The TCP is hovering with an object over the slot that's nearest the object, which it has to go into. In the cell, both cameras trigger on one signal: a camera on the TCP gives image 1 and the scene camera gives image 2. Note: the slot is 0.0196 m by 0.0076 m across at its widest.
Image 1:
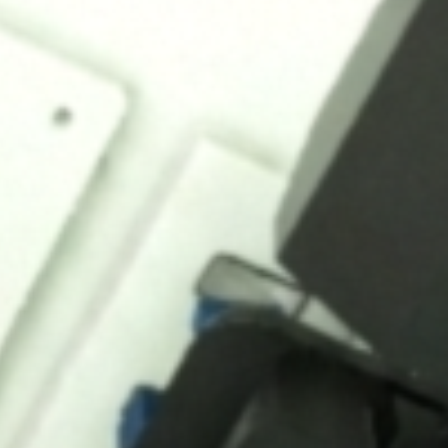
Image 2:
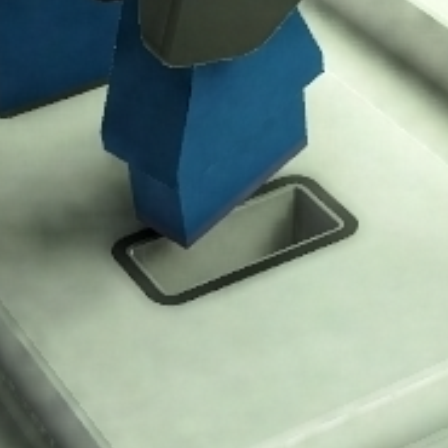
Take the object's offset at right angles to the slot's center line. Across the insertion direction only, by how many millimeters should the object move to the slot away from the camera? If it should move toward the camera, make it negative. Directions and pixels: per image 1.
-3 mm
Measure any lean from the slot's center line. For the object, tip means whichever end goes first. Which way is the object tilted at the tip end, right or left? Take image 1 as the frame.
Left
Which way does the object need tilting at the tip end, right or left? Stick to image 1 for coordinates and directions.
Right
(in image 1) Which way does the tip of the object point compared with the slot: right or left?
Left
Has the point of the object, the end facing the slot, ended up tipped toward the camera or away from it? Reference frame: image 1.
Toward the camera
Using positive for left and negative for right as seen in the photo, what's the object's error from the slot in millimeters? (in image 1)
+4 mm
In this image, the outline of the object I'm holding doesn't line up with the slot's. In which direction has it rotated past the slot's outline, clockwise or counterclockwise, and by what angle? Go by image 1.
Counterclockwise, 16°.
